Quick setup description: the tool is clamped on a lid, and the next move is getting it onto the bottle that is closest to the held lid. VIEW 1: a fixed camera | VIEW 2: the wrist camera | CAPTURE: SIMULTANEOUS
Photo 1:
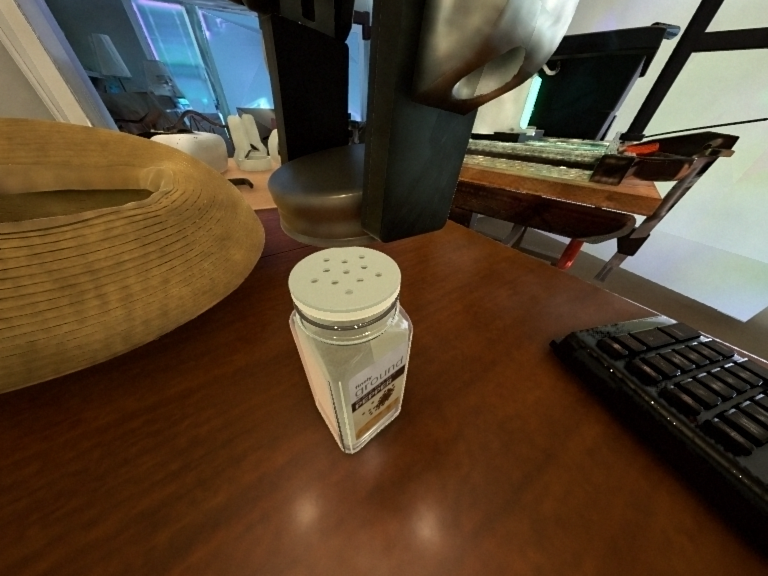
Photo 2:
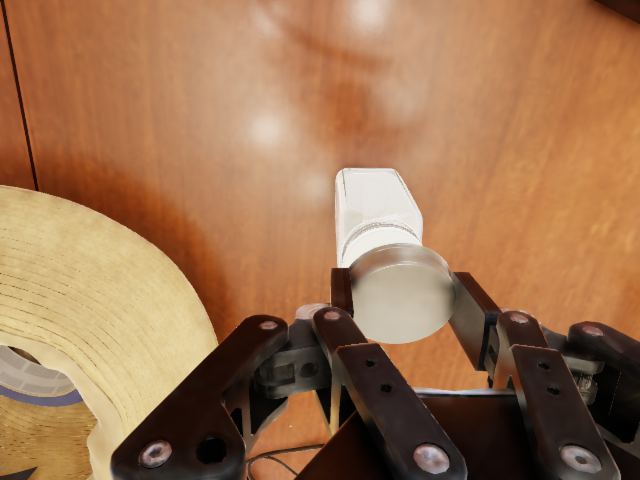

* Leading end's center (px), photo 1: (355, 206)
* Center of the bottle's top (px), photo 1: (346, 271)
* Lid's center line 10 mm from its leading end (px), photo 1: (348, 171)
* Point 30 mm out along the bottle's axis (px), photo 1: (338, 182)
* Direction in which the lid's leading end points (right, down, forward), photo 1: [0.09, 0.70, 0.70]
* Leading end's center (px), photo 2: (395, 286)
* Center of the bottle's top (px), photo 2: (385, 270)
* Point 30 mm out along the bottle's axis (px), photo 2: (395, 306)
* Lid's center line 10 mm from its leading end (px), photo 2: (399, 303)
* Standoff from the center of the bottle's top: 22.7 mm
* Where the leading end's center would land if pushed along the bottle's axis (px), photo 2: (388, 261)
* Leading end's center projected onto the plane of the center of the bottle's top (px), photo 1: (358, 268)

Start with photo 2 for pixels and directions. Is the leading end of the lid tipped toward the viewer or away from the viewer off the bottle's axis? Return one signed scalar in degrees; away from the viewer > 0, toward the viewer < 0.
-9

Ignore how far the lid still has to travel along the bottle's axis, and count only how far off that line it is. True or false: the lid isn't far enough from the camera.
True

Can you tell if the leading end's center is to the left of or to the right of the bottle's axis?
Right

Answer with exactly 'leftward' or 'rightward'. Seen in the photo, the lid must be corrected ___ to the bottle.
leftward
